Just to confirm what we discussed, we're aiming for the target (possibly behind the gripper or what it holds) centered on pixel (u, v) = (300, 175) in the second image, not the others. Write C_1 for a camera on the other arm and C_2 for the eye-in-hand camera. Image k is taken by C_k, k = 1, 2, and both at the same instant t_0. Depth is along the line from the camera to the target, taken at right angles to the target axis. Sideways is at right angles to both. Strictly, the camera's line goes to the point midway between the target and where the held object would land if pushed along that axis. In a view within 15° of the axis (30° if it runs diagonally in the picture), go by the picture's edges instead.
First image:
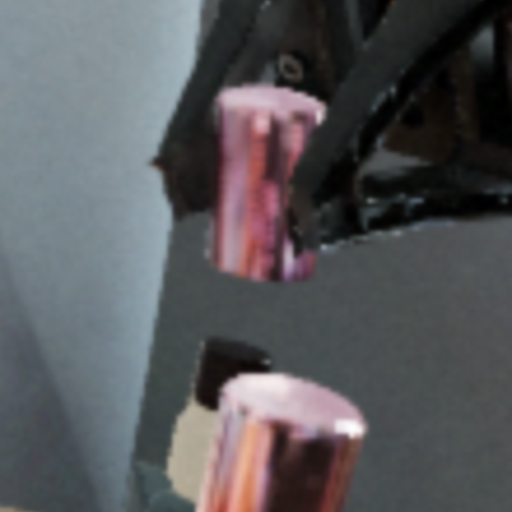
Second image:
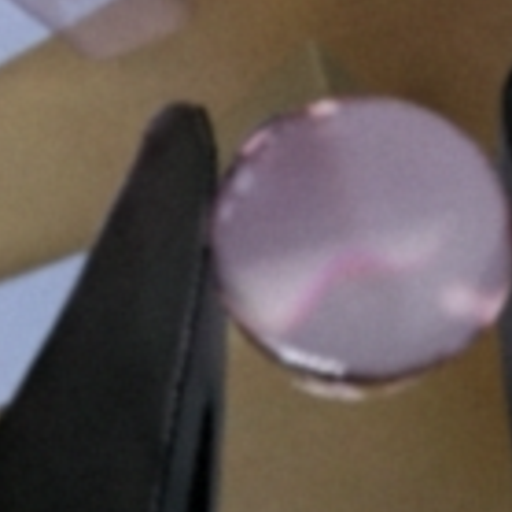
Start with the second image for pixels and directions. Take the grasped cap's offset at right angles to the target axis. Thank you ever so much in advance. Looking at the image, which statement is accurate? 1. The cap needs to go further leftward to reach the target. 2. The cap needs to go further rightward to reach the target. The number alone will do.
1
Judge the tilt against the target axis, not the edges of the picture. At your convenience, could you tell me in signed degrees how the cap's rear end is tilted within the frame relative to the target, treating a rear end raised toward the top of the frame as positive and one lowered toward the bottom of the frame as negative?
+9.0°
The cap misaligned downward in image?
Yes
